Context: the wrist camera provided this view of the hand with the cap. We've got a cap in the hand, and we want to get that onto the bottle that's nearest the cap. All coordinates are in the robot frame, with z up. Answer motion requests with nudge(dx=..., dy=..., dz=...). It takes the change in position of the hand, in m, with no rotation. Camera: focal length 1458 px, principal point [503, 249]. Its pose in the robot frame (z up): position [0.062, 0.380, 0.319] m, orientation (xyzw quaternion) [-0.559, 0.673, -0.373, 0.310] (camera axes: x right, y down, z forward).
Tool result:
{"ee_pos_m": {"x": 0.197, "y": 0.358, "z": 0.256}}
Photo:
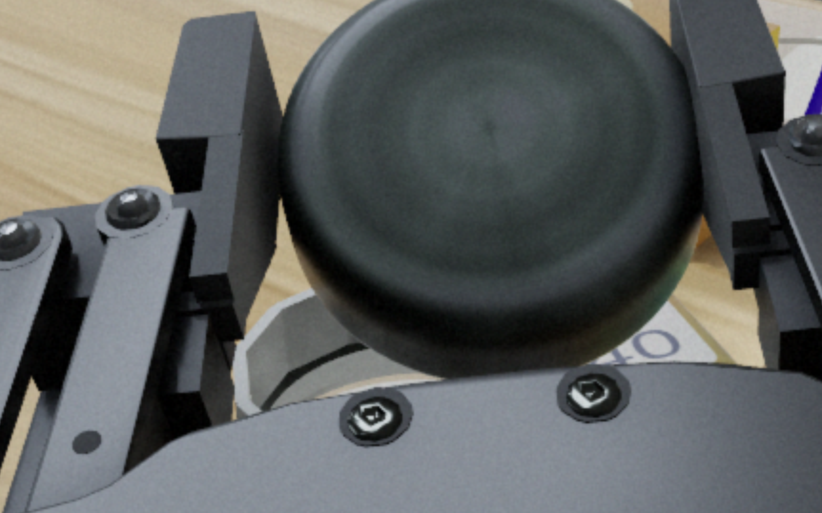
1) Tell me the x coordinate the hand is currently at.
0.197

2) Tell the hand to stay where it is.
nudge(dx=0.000, dy=0.000, dz=0.000)

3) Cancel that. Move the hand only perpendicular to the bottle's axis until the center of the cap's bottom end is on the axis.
nudge(dx=0.000, dy=0.011, dz=0.000)
